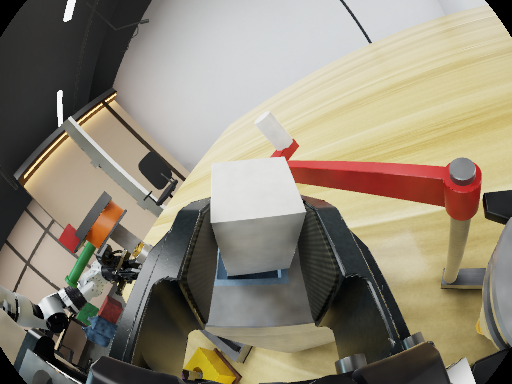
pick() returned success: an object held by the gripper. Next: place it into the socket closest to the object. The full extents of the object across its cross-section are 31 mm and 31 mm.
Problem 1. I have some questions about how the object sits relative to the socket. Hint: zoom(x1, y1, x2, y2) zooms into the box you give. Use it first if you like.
zoom(180, 150, 340, 310)
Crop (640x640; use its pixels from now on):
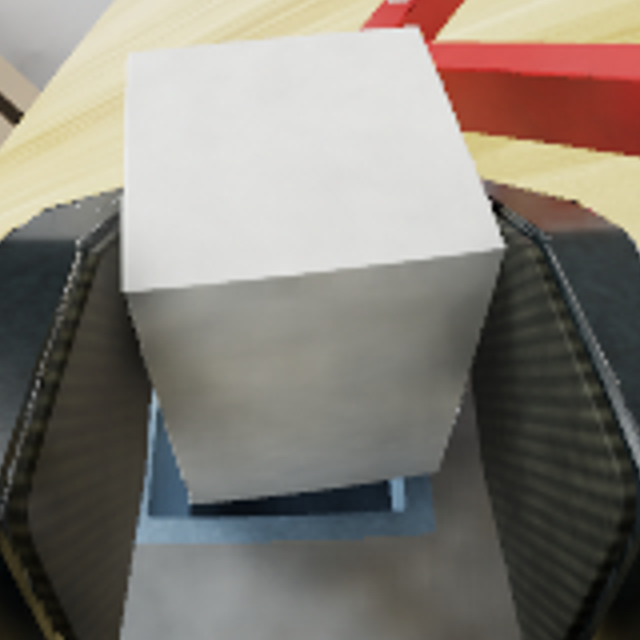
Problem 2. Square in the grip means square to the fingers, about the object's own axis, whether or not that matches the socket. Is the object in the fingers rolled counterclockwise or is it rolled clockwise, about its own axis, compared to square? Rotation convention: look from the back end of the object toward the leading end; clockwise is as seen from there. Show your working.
Across its leading end, its midline runs from (183,397) to (413,369)
Square in the fingers, that would run from (183,385) to (415,381)
So it's rolled about 7° counterclockwise
So: counterclockwise
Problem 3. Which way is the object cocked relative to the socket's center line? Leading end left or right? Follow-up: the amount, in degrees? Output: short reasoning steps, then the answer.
Leading end at (299,385)
30 mm back along its center line: (296,242)
If it were straight, that would be at (280,234)
The difference has a component of 14.2 px right
At about 9.58 px/mm, that's 14.2 / 9.58 = 1.5 mm
Its back end leans asin(1.5 / 30) = 3° that way, so its leading end points left
So: left, 3°
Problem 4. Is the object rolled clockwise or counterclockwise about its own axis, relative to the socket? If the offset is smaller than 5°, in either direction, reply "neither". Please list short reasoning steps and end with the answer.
Across its leading end, its midline runs from (183,397) to (413,369)
Matched to the socket, that would run from (183,386) to (415,381)
So it's rolled about 7° counterclockwise
So: counterclockwise
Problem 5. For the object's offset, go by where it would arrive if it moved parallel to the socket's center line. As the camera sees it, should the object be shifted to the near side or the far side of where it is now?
the near side
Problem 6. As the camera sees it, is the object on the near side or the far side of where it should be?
the far side
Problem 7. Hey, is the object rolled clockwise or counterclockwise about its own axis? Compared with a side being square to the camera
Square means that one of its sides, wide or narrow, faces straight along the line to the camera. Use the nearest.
counterclockwise
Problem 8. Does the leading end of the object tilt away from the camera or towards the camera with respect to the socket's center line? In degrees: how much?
away, 2°
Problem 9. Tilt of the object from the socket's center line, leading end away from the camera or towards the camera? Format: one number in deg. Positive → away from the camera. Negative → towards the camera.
2
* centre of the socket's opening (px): (274,406)
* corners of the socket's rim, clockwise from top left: (166,315), (385,304), (405,509), (146,518)
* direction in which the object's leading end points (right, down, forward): [0.01, 0.70, 0.71]
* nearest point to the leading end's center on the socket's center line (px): (272,397)
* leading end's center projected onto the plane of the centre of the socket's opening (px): (300,394)
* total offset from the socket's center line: 3.9 mm
